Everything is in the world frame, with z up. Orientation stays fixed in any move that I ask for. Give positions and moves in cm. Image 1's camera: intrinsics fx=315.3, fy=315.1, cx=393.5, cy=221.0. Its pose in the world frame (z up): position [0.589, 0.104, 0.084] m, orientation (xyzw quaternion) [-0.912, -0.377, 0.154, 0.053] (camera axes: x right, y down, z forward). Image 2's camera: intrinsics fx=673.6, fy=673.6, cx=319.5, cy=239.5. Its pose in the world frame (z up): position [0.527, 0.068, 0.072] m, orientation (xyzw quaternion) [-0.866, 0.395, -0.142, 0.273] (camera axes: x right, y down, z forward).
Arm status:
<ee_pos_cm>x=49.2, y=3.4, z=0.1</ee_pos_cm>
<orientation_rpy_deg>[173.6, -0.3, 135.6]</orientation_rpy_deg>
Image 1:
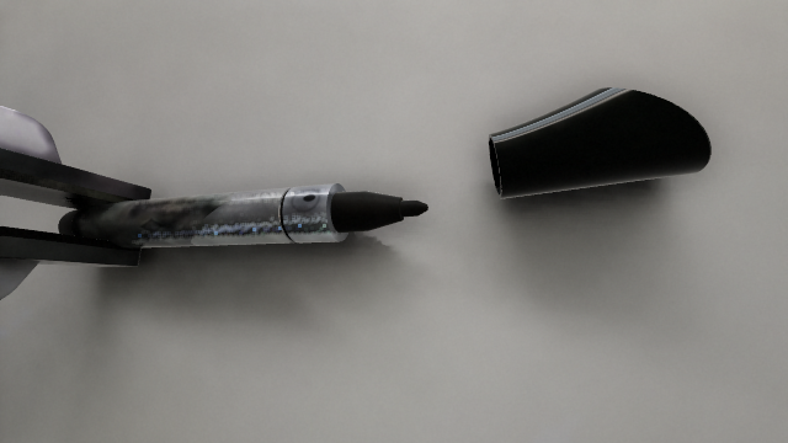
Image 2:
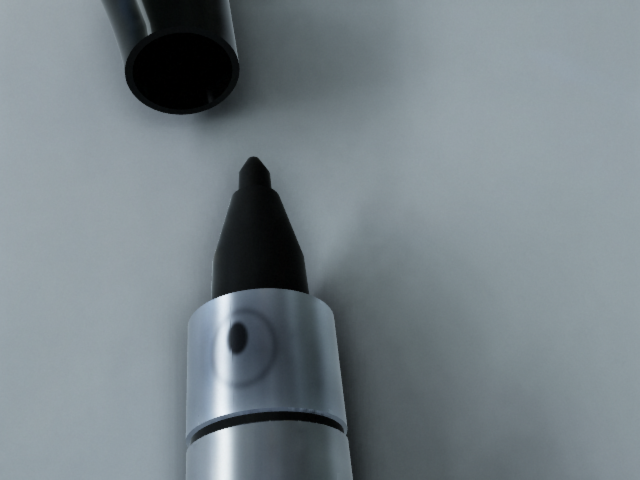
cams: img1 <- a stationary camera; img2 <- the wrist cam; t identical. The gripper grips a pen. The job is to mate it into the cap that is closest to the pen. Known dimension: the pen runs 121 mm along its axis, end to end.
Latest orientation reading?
[173.6, -0.3, 135.6]
